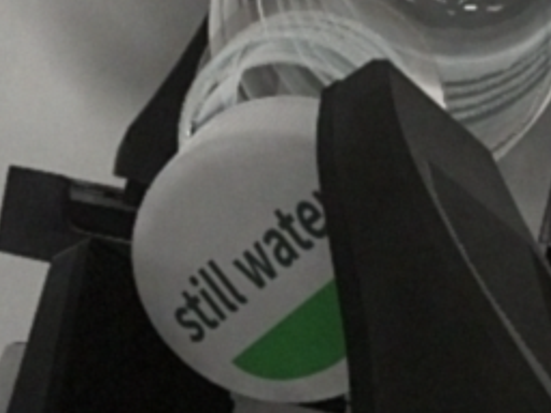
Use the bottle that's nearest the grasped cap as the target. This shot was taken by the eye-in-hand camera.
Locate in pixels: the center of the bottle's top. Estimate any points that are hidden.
(281, 160)
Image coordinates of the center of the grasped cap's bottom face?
(296, 231)
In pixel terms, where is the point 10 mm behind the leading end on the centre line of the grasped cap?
(273, 269)
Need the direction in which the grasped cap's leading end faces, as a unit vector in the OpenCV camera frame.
[0.31, -0.41, 0.86]
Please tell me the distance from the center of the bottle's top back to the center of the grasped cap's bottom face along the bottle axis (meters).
0.0043 m
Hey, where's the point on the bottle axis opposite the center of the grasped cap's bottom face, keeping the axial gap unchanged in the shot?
(271, 173)
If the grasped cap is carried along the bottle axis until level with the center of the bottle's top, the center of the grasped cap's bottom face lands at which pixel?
(305, 217)
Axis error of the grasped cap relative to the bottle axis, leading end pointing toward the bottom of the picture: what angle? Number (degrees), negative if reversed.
-1
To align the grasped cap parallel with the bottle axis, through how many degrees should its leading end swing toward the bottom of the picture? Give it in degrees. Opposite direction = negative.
1
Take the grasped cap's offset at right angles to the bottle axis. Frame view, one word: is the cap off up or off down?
down
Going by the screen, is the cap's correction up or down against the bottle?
The correction is up on the screen.
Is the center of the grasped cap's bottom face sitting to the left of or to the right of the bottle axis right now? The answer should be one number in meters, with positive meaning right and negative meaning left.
0.0030
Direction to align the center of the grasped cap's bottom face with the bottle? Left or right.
left
